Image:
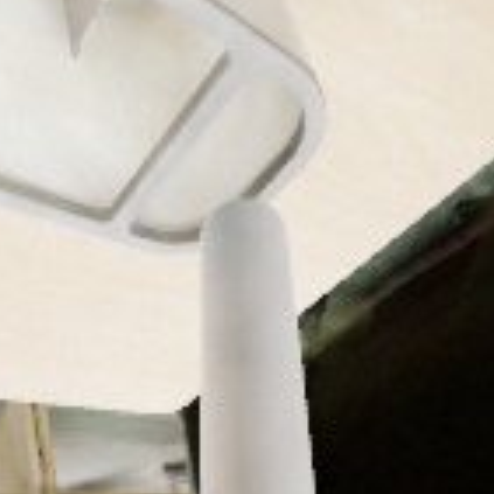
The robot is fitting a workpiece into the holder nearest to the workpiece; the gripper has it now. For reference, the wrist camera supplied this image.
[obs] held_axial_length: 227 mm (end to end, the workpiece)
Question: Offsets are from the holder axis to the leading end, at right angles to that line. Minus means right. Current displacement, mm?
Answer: -2.4 mm
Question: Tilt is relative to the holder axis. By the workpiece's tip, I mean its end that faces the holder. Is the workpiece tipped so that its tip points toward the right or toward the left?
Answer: Its tip points toward the right.
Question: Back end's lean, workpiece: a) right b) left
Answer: b
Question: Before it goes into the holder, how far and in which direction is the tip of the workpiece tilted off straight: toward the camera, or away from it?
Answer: 14° away from the camera
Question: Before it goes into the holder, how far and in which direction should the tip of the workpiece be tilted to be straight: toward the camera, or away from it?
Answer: 14° toward the camera
